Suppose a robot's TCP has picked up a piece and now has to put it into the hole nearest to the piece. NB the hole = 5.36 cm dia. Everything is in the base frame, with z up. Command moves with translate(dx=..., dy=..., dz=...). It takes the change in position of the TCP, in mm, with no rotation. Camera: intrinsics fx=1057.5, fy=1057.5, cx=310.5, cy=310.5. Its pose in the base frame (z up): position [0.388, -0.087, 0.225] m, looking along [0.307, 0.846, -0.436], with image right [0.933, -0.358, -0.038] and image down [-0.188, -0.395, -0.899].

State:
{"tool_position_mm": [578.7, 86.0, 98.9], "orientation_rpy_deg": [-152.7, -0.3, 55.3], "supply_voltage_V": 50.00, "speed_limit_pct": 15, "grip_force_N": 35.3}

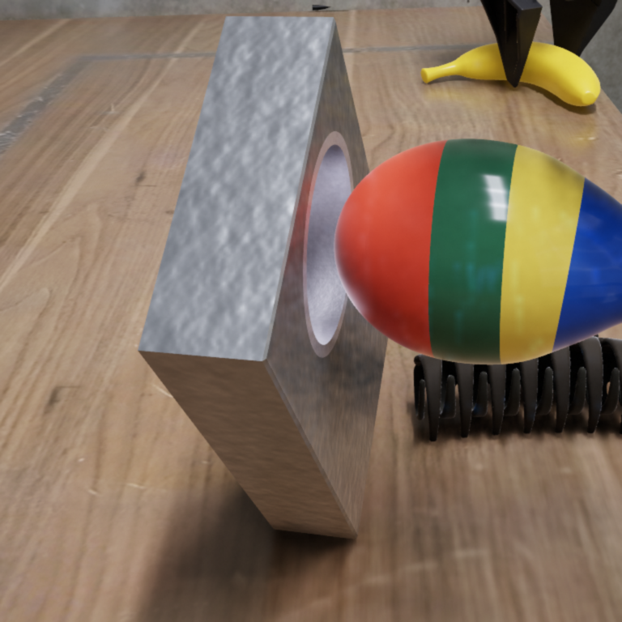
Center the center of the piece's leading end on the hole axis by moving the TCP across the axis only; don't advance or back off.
translate(dx=2.0, dy=2.8, dz=-4.1)
